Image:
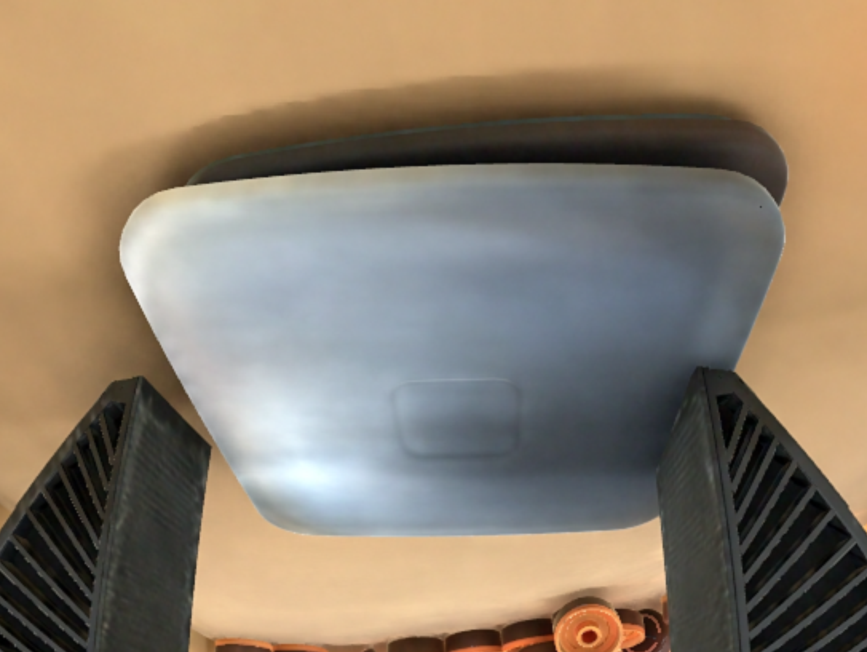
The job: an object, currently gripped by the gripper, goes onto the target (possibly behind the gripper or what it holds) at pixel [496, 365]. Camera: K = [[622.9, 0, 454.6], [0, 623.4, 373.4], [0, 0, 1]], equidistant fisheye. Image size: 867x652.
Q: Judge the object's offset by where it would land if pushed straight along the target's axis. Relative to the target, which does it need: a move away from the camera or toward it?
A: away
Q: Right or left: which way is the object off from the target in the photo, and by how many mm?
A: Left, 6.3 mm
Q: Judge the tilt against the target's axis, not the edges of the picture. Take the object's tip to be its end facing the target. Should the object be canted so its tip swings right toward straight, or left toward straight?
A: Left
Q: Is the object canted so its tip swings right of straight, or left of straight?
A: Right
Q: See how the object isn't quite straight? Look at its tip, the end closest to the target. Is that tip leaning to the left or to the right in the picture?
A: Right
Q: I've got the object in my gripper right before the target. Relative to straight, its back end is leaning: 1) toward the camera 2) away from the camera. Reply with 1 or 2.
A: 1
